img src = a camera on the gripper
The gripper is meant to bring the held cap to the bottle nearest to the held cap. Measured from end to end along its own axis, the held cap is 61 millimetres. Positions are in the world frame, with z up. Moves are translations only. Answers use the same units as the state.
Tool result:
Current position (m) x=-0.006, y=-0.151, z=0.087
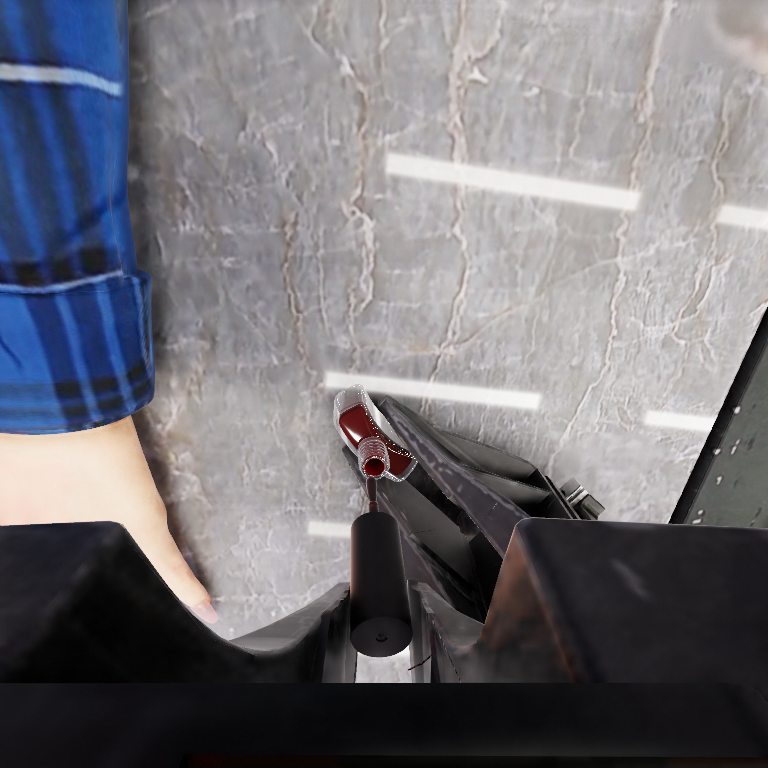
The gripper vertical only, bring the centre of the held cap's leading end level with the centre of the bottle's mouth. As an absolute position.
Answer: x=-0.006, y=-0.151, z=0.078
